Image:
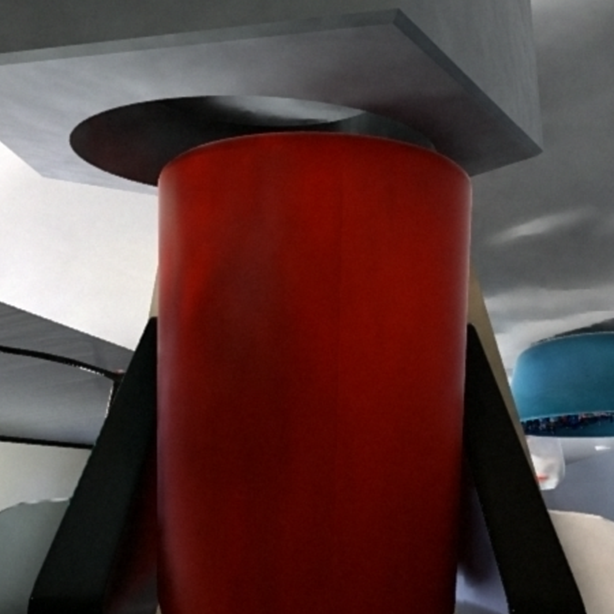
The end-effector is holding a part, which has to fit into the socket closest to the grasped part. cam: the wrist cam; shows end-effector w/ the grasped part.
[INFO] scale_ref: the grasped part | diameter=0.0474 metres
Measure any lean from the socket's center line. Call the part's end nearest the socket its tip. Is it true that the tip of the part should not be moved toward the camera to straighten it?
No
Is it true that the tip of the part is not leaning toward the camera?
Yes
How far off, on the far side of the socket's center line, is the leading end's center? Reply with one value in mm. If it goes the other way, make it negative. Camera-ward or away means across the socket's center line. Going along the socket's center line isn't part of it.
1
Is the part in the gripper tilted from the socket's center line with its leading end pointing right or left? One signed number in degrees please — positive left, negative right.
-1
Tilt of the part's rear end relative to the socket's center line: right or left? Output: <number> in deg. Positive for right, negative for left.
-1
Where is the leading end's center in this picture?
[313, 187]
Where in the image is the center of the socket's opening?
[261, 167]
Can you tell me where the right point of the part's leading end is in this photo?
[457, 192]
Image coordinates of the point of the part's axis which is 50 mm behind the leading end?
[306, 544]
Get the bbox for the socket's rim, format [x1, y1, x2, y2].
[71, 96, 435, 198]
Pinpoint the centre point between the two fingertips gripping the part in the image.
[311, 349]
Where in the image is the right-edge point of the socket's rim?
[426, 171]
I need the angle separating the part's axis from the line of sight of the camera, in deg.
74 degrees
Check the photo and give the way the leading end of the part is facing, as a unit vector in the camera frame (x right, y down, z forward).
[0.02, -0.97, 0.23]
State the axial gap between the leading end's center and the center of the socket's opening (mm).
3 mm
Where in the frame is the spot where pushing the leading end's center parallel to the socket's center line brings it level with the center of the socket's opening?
[314, 170]
